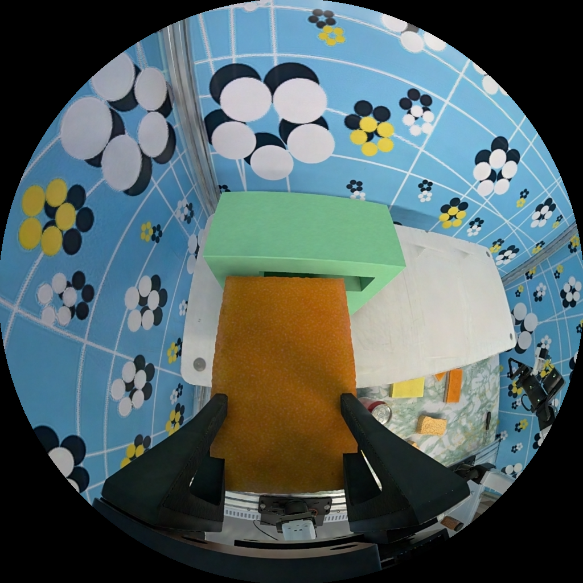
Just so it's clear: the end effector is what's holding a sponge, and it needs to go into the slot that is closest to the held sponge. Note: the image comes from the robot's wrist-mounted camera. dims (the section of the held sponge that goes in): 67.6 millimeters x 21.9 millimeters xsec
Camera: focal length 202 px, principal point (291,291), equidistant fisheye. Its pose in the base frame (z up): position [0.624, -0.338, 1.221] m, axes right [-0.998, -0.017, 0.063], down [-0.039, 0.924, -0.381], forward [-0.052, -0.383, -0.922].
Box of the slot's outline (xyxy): [258, 271, 375, 291]

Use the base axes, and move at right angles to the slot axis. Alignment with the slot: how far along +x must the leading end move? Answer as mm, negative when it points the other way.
-19.3
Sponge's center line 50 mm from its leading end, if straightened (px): (282,371)

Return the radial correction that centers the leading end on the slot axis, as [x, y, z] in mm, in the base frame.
[-19.3, 0.0, 0.7]

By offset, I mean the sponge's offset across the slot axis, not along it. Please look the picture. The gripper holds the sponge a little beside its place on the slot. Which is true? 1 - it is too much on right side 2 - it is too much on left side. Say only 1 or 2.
2

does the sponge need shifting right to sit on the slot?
yes
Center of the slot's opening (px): (316,282)
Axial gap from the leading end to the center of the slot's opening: 2.6 mm

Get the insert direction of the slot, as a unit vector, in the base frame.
[0.00, -1.00, 0.00]

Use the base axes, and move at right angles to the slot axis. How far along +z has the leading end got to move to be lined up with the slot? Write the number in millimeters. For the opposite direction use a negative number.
0.7
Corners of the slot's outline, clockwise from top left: (258,271), (375,277), (361,291), (261,287)

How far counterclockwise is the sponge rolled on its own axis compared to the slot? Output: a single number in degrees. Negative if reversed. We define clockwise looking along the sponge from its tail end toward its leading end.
1
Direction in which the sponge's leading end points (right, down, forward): [0.00, -0.89, 0.46]
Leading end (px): (284,285)

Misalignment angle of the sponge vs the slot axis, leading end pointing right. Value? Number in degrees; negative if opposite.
-1

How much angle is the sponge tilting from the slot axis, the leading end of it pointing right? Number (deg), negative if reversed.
-1
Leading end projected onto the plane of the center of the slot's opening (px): (284,281)

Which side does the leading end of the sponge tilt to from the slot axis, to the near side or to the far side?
Far side

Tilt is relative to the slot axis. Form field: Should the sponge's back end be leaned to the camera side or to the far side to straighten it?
The back end should be leaned 5° to the far side.

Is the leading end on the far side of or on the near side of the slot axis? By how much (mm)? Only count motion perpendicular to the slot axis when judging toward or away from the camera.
Near side, 1.4 mm

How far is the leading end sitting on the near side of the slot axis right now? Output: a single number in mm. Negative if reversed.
1.4
